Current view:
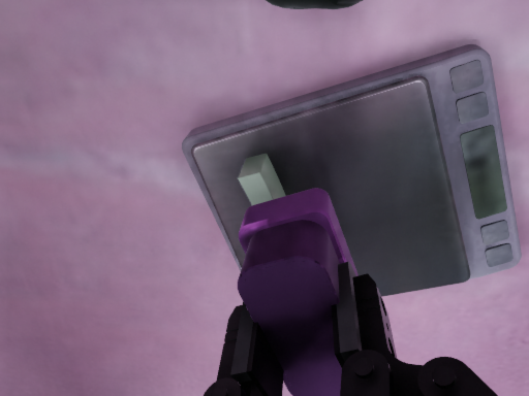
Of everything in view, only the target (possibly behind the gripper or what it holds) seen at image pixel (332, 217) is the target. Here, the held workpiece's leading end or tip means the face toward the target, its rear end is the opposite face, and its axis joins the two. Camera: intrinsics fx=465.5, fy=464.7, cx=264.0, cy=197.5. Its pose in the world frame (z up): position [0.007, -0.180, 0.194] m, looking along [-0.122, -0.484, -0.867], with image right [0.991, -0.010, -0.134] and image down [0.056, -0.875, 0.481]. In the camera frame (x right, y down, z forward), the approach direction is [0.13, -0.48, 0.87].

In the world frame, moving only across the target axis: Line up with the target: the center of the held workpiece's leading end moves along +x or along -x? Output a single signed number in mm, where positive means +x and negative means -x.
7.9

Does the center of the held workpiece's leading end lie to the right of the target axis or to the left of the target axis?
left

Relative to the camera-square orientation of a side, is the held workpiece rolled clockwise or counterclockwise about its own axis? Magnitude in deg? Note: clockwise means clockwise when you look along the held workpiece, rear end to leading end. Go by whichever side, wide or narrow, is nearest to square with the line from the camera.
counterclockwise, 23°

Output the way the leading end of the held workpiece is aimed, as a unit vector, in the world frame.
[0.00, -0.02, -1.00]

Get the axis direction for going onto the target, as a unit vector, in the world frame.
[0.00, 0.00, -1.00]

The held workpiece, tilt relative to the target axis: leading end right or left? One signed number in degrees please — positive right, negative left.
0

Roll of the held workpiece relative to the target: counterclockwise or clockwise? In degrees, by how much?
counterclockwise, 1°

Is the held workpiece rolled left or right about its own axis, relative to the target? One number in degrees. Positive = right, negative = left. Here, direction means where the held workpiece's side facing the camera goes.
-1

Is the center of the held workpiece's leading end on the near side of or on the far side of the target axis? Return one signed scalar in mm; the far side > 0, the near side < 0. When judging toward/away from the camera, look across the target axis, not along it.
3.1
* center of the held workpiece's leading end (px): (310, 263)
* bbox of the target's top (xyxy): [182, 73, 472, 320]
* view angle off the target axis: 31°
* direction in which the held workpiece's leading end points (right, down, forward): [0.13, -0.46, 0.88]
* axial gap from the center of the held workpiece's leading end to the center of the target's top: 30.0 mm
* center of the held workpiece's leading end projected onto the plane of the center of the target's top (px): (314, 222)
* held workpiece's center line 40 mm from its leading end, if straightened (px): (304, 339)
